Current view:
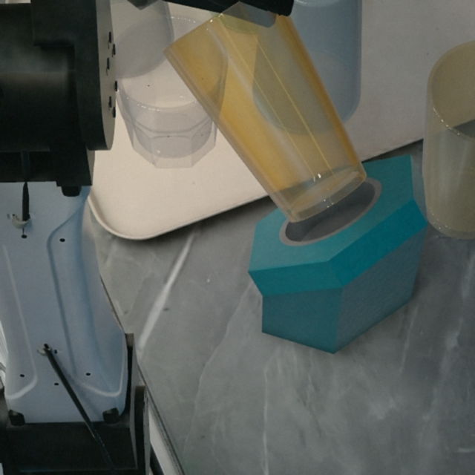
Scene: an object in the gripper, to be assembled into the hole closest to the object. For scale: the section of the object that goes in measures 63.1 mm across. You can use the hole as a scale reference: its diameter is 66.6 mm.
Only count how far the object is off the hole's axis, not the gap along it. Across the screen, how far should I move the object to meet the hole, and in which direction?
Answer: 3.3 mm to the left
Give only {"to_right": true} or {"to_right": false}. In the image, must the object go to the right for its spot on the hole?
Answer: {"to_right": false}
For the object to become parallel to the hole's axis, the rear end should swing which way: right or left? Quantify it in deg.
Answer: right, 2°
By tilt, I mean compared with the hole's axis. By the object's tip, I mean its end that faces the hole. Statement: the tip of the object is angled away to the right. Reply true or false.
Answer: true
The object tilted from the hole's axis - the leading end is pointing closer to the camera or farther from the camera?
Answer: closer
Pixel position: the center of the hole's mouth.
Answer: (329,211)
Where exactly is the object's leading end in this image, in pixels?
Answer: (328,198)
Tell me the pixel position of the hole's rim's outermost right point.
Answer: (373,186)
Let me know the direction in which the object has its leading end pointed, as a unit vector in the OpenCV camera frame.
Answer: [0.53, 0.83, 0.16]
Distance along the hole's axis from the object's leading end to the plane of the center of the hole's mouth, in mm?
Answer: 8.2 mm
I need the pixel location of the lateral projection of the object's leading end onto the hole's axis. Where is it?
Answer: (324,201)
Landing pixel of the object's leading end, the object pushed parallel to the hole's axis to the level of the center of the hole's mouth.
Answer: (334,208)
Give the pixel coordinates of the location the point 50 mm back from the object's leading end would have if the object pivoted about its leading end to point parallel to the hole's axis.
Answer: (293,136)
